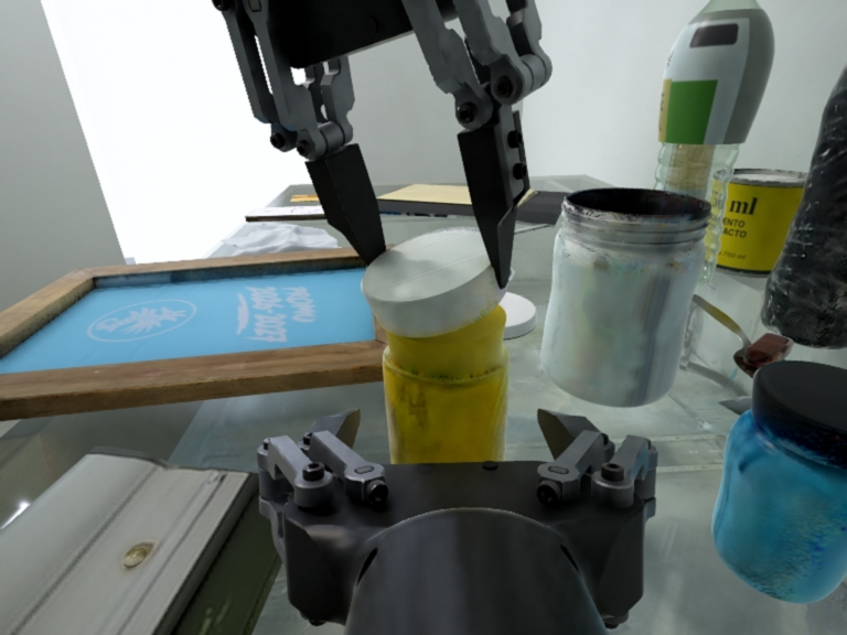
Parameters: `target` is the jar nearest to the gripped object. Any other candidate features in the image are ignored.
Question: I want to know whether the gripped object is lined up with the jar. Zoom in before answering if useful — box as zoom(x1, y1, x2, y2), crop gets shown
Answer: zoom(250, 140, 530, 420)
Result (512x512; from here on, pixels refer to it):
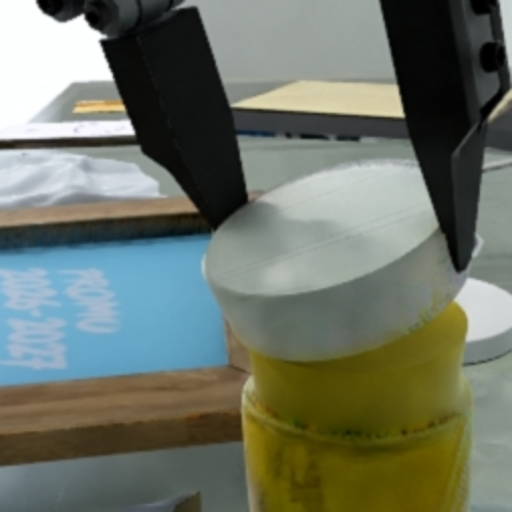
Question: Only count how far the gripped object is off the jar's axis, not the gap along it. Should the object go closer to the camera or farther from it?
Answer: Farther
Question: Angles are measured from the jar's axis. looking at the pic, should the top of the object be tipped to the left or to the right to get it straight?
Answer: right
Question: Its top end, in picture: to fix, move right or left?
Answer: right
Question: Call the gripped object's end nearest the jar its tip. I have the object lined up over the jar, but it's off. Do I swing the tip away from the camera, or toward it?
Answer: Toward the camera.
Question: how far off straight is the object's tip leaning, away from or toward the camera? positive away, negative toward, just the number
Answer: +8.9°
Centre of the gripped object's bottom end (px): (347, 282)
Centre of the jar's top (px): (355, 318)
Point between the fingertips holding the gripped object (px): (349, 269)
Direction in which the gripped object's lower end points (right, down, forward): [0.29, 0.79, 0.54]
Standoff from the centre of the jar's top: 11.2 mm
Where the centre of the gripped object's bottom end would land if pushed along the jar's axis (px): (347, 325)
